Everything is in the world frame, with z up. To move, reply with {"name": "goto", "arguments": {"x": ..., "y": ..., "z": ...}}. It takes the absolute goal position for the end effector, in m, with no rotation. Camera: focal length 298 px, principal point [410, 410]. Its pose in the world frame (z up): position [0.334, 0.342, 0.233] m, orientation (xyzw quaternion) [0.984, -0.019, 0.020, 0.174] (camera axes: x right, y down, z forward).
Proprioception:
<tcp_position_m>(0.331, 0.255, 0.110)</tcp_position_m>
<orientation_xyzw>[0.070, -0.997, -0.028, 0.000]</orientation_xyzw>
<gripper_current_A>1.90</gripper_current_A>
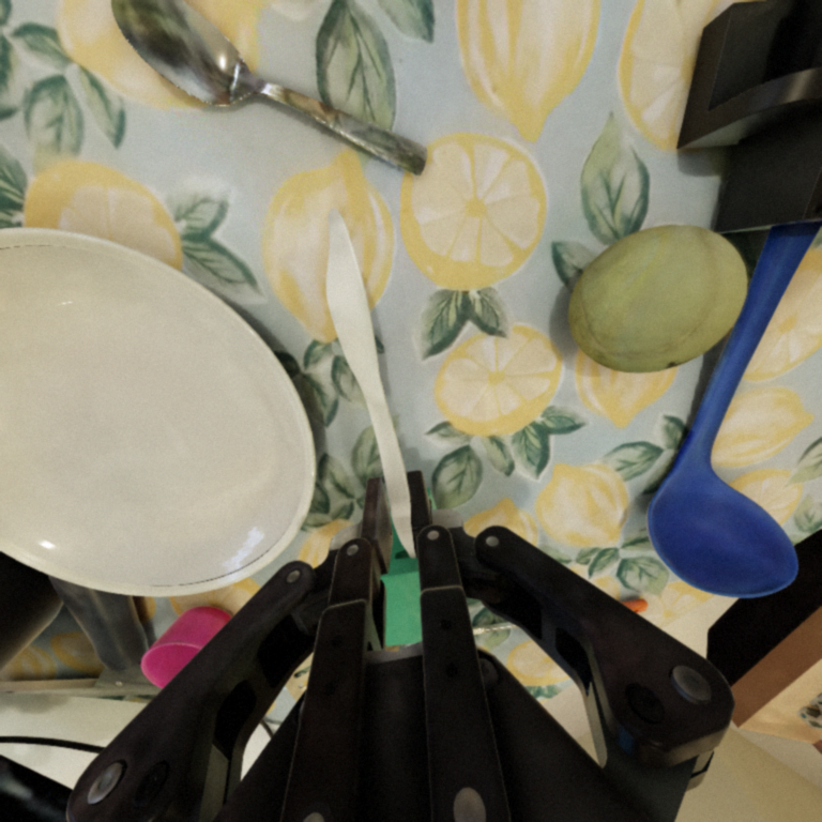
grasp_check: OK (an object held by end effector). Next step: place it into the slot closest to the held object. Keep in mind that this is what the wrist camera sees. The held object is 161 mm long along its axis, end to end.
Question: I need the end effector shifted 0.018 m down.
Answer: {"name": "goto", "arguments": {"x": 0.331, "y": 0.255, "z": 0.092}}

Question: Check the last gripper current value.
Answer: 1.90 A

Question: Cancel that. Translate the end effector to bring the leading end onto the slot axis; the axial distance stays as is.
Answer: {"name": "goto", "arguments": {"x": 0.327, "y": 0.254, "z": 0.105}}
